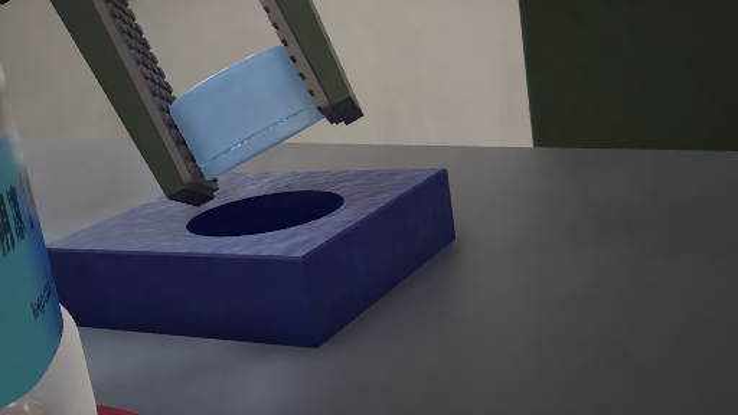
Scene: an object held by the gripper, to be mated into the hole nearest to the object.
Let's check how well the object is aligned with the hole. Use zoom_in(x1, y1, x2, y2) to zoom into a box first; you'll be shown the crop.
zoom_in(70, 0, 430, 360)
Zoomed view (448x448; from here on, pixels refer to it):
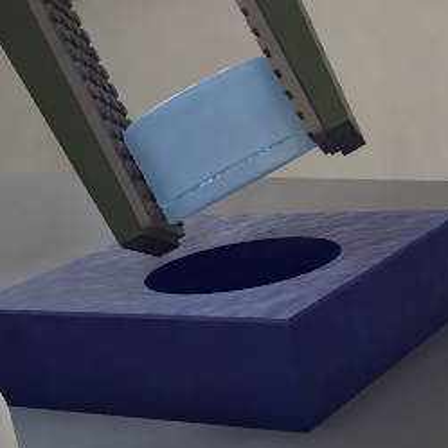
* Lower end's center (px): (246, 184)
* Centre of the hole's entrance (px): (243, 263)
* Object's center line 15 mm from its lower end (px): (206, 112)
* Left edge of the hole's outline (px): (144, 280)
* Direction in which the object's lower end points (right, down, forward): [0.48, 0.87, 0.09]
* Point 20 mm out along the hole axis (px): (224, 159)
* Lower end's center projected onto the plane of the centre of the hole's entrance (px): (259, 260)
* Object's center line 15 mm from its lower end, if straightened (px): (232, 104)
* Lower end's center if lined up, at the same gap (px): (229, 187)
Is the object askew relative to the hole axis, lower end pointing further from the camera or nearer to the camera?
Nearer
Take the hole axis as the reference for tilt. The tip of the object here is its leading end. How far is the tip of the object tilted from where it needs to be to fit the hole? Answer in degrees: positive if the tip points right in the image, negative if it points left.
+19°
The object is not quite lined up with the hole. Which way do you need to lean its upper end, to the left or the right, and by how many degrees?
To the right, 19°
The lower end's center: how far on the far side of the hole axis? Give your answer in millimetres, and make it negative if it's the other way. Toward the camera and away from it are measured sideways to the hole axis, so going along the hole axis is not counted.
0.2
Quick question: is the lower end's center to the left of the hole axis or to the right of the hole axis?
Right
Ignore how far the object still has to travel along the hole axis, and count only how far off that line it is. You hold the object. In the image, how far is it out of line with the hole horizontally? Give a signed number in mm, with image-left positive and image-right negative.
-3.0 mm
